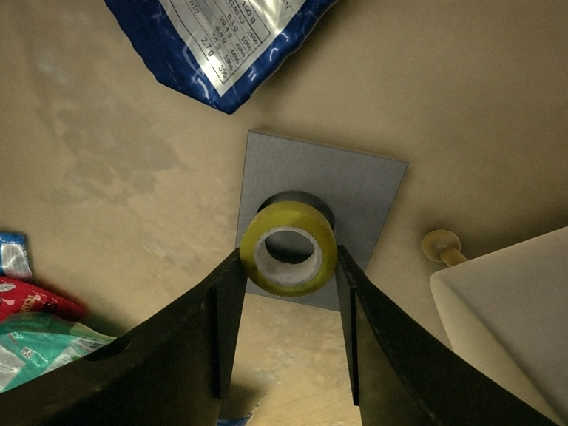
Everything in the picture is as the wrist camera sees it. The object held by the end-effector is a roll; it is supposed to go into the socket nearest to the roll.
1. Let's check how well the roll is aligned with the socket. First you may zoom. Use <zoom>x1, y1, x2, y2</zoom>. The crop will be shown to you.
<zoom>220, 160, 370, 310</zoom>
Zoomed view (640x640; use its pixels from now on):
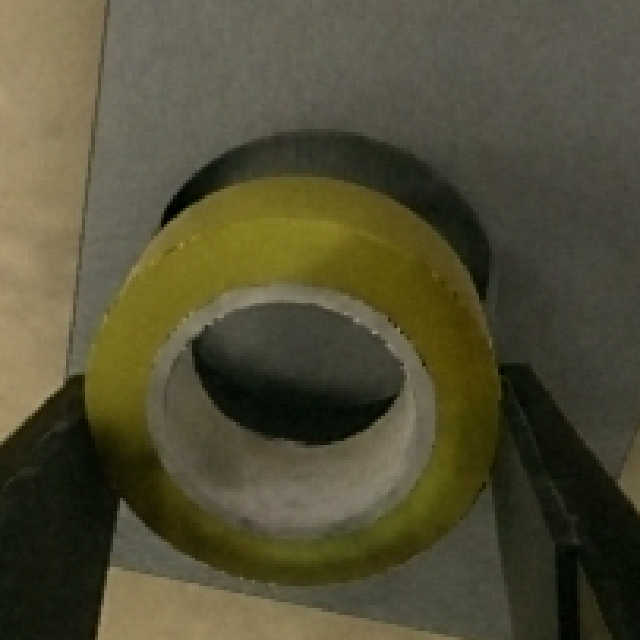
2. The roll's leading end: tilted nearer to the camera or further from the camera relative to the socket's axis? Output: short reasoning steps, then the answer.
Leading end at (300, 351)
10 mm back along its center line: (294, 388)
If it were straight, that would be at (294, 393)
The difference has a component of 4.9 px nearer to the camera
At about 6.9 px/mm, that's 4.9 / 6.9 = 0.7 mm
Its tail end leans asin(0.7 / 10) = 4° that way, so its leading end points further from the camera
=> further
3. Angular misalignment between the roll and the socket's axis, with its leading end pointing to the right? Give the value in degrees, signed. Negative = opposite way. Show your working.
Leading end at (300, 351)
10 mm back along its center line: (294, 388)
If it were straight, that would be at (294, 393)
The difference has a component of 1.1 px to the left
At about 8.15 px/mm, that's 1.1 / 8.15 = 0.1 mm
Its tail end leans asin(0.1 / 10) = 1° that way, so its leading end points to the right
=> 1
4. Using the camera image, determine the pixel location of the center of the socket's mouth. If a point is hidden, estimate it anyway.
(317, 298)
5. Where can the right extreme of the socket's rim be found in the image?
(494, 319)
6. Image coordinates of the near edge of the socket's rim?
(337, 130)
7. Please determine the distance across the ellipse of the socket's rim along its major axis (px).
353 px
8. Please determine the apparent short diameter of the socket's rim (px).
312 px
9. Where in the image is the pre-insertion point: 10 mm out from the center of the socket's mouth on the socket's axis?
(314, 331)
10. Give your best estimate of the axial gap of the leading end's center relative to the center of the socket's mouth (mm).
19.4 mm
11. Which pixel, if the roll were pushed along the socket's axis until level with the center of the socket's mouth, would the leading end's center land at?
(308, 284)
